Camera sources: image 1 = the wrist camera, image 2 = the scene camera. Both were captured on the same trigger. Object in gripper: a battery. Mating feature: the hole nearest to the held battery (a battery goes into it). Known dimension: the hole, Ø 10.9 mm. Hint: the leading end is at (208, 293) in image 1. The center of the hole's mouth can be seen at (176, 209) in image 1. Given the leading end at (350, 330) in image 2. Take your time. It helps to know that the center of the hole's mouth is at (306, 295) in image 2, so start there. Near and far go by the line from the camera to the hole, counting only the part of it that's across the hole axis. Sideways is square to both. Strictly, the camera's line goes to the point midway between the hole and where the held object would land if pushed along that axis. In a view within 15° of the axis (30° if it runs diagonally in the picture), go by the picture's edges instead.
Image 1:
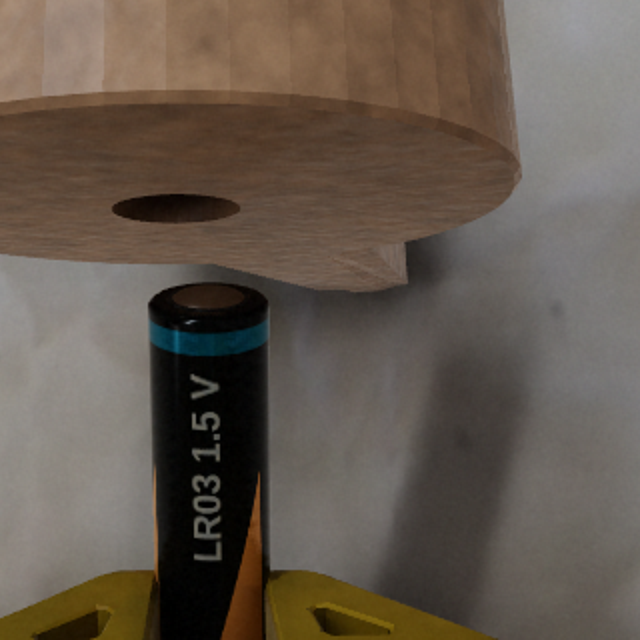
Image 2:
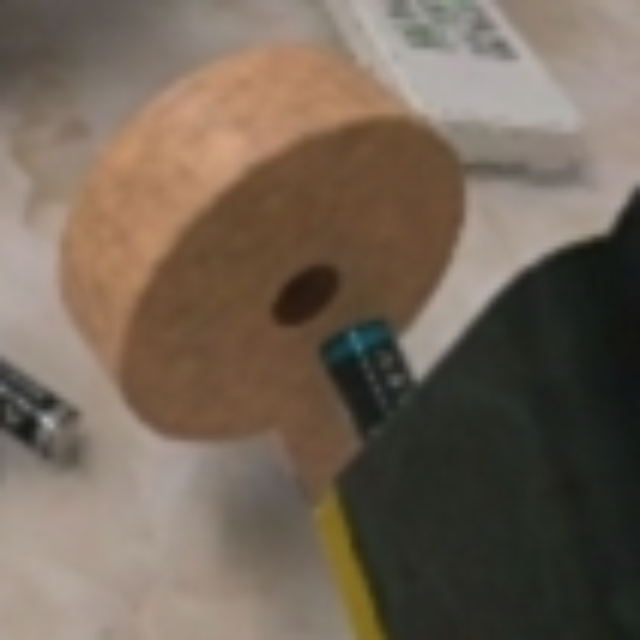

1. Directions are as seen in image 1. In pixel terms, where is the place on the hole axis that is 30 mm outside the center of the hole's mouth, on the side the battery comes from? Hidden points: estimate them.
(178, 596)

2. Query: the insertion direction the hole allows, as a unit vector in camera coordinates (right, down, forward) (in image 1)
[-0.01, -0.96, 0.27]

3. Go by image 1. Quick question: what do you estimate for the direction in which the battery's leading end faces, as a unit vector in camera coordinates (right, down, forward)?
[-0.02, -0.99, -0.17]

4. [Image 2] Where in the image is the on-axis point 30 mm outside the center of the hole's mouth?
(448, 453)

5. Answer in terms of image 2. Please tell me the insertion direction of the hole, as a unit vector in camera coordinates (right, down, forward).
[-0.59, -0.59, 0.55]

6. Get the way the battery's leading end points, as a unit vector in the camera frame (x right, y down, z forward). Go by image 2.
[-0.41, -0.87, 0.26]

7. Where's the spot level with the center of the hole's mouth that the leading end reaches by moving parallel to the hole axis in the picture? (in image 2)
(320, 297)

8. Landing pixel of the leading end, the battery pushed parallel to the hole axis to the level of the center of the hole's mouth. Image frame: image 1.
(207, 211)

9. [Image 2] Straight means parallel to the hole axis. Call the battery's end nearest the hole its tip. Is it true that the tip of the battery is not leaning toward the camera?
No

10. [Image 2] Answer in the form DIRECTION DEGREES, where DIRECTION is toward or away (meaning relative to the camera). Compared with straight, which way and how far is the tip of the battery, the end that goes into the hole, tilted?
toward 19.2

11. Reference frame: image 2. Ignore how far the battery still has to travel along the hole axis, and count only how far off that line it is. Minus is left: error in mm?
1.2 mm

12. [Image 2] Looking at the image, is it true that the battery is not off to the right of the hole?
No

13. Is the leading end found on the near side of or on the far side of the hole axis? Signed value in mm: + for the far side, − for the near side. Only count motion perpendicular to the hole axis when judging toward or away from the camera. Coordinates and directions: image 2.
2.5

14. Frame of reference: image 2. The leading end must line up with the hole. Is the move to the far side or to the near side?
near side

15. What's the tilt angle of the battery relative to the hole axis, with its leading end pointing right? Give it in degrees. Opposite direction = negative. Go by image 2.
17.3
